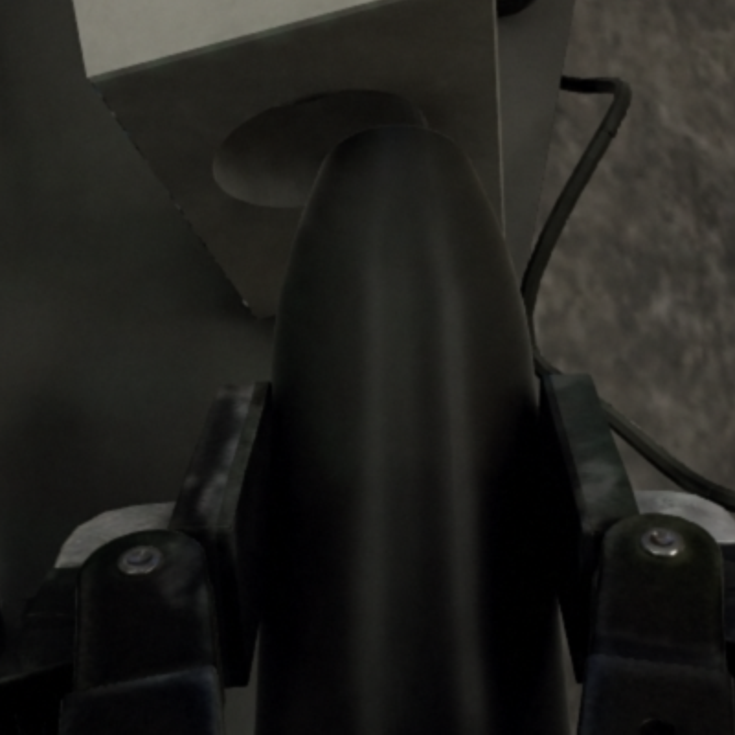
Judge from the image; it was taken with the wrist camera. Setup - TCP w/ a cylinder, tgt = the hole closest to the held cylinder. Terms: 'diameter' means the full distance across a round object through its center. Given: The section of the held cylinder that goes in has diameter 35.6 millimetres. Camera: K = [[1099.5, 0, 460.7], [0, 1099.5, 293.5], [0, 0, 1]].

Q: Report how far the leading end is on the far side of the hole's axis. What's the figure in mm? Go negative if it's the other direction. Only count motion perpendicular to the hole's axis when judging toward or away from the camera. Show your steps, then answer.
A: Leading end at (396, 168), hole at (322, 152)
Gap along the axis ≈ 7.4 mm
Pushed straight in, it lands at (385, 130)
Its miss has a component of 5.3 px toward the camera
Scale that way ≈ 2.94 px/mm
Offset = 5.3 / 2.94 = 1.8 mm
So: -1.8
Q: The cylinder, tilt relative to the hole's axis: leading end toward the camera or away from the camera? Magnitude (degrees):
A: Away, 11°
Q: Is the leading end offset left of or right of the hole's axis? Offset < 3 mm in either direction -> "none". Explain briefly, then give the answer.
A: Leading end at (396, 168), hole at (322, 152)
Gap along the axis ≈ 7.4 mm
Pushed straight in, it lands at (385, 130)
Its miss has a component of 67.0 px right
Scale that way ≈ 5.89 px/mm
Offset = 67.0 / 5.89 = 11.4 mm
So: Right
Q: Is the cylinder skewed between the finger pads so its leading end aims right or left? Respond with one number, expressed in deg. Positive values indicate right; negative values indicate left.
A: -1
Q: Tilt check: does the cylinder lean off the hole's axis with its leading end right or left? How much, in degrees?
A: Right, 12°
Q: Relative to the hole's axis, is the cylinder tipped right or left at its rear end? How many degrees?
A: Left, 12°
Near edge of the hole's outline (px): (303, 96)
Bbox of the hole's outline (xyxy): [213, 89, 427, 207]
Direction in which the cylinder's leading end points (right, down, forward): [-0.06, -0.85, 0.53]
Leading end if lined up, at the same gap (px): (332, 190)
